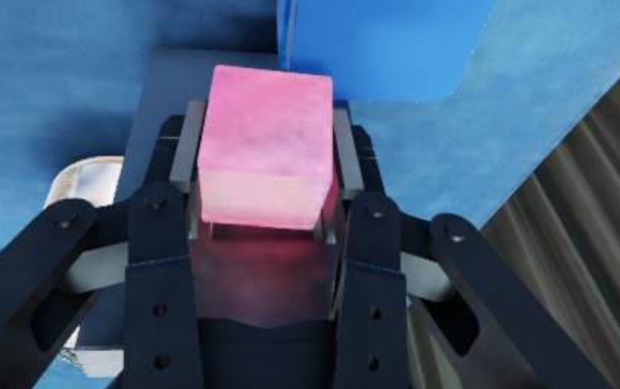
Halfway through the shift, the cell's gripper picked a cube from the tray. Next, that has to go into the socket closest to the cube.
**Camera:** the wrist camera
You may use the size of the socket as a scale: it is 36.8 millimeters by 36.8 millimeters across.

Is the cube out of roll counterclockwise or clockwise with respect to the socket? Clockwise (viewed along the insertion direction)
Clockwise
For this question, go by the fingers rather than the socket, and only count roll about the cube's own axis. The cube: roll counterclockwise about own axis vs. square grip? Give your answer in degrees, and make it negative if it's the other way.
-3
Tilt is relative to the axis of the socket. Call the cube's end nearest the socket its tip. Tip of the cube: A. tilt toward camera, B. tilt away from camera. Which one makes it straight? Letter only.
A
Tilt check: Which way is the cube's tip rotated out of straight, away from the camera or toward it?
The tip is rotated 10° away from the camera.
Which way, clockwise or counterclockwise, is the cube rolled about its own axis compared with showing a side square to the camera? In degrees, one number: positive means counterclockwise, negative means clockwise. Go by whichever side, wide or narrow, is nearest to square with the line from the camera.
2
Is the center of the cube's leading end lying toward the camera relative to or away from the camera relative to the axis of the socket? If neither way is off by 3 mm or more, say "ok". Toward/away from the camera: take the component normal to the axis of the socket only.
ok
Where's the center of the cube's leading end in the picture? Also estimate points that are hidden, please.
(262, 176)
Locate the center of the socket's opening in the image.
(266, 191)
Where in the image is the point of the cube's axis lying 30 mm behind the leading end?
(268, 128)
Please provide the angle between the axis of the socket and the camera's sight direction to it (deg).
35°
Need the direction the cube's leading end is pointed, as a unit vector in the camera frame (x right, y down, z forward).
[-0.12, 0.59, 0.80]
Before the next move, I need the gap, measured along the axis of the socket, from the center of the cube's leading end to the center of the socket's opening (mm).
9 mm
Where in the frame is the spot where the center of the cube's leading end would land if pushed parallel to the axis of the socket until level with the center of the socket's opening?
(260, 190)
